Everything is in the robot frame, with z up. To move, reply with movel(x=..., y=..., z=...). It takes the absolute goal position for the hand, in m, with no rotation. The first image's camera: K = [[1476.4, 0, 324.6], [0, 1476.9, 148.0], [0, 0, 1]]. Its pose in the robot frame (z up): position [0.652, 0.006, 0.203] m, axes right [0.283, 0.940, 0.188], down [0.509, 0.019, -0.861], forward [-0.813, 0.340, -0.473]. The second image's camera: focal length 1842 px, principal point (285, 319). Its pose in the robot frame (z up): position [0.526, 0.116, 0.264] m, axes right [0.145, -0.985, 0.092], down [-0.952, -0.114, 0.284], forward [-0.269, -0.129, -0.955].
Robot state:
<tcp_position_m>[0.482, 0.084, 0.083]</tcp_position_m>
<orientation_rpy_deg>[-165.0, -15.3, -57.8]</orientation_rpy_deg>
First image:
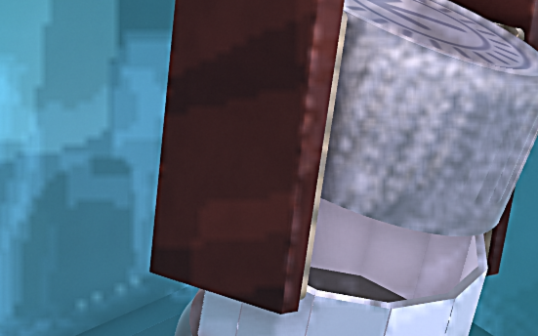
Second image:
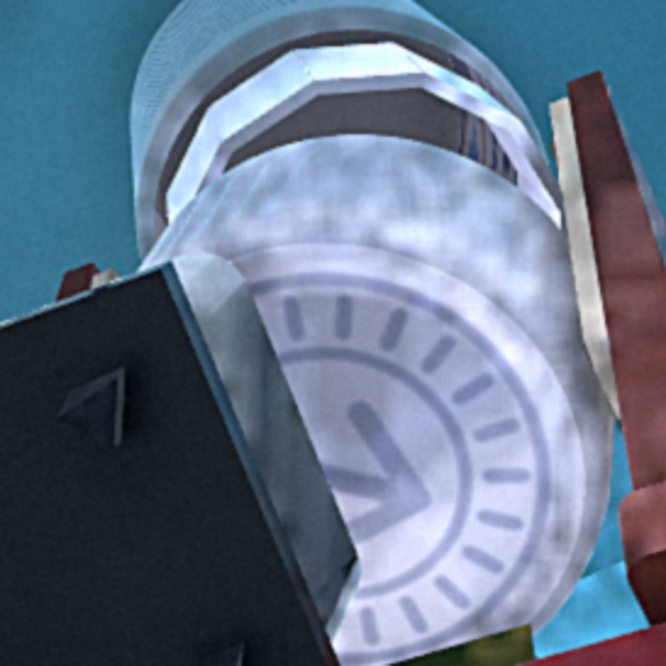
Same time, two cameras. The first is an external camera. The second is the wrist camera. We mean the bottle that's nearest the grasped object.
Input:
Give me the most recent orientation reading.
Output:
[-165.0, -15.3, -57.8]

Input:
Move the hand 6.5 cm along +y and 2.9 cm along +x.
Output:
movel(x=0.511, y=0.149, z=0.083)

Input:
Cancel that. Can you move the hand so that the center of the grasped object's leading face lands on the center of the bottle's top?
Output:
movel(x=0.489, y=0.083, z=0.076)
